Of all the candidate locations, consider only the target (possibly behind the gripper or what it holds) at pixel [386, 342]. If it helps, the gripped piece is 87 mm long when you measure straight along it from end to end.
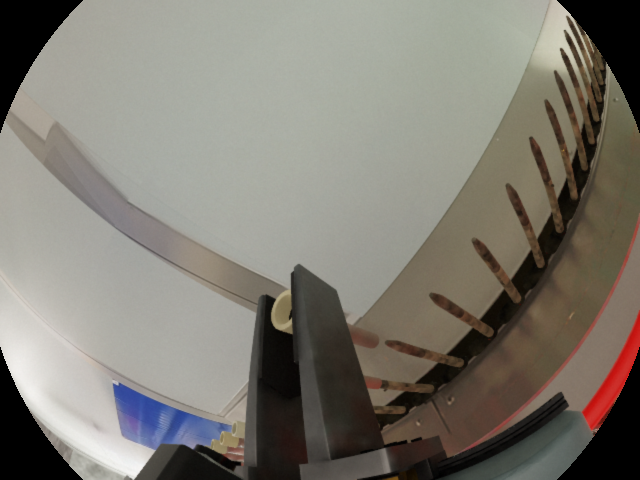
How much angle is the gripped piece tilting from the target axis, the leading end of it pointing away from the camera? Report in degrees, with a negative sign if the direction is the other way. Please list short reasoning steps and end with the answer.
If it were straight, the gripped piece would be seen about 46° from end-on
It's seen about 31° from end-on
Its back end leans 46 - 31 = 15° nearer to the camera, so its leading end points further from the camera
Final answer: 15
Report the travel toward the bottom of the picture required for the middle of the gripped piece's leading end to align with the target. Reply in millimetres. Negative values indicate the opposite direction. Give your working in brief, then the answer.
Leading end at (372, 340), target at (386, 342)
Gap along the axis ≈ 15.0 mm
Pushed straight on, it lands at (385, 344)
Its miss has a component of 2.7 px toward the bottom of the picture
Scale that way ≈ 1.25 px/mm
Offset = 2.7 / 1.25 = 2.2 mm
Final answer: -2.2
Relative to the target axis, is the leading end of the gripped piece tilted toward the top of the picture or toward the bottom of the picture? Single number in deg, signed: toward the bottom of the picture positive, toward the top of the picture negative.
0
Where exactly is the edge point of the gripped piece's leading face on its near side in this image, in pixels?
(379, 342)
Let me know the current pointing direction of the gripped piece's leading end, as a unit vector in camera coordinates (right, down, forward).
[0.66, 0.48, 0.58]
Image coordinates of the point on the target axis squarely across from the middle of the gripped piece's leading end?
(373, 338)
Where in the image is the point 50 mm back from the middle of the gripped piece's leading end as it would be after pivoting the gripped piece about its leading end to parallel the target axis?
(318, 321)
